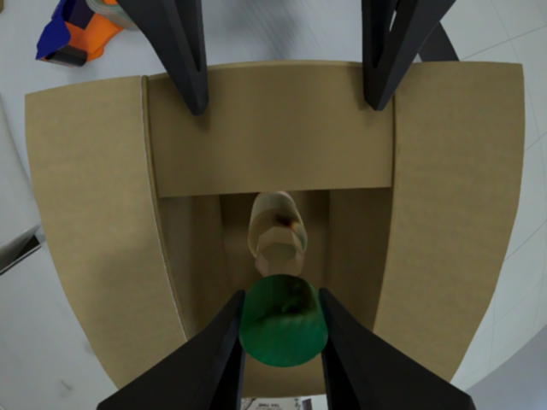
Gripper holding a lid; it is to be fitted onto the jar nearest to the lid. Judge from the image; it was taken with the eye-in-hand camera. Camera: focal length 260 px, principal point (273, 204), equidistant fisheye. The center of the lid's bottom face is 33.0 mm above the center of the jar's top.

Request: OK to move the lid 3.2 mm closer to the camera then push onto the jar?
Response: Not yet. Tilt the lid's back end 3° farther from the camera, pivoting on its leading end. Then make that move, and push it straight on.

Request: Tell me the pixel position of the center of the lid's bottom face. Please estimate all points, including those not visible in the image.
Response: (281, 305)

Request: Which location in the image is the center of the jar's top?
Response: (279, 262)

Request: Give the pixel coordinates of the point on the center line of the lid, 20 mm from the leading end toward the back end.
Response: (282, 336)

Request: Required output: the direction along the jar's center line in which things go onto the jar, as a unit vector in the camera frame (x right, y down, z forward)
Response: [-0.01, -0.28, 0.96]

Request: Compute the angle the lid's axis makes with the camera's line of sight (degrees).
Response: 35°

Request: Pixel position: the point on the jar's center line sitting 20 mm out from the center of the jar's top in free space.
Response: (281, 282)

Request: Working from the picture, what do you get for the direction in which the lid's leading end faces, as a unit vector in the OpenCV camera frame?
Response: [0.02, -0.23, 0.97]

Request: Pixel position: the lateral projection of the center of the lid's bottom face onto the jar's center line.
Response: (282, 299)

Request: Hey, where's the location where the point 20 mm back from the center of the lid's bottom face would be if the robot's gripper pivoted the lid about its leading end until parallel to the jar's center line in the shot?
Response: (283, 339)

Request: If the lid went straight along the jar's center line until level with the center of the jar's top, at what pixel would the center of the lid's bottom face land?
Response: (279, 267)
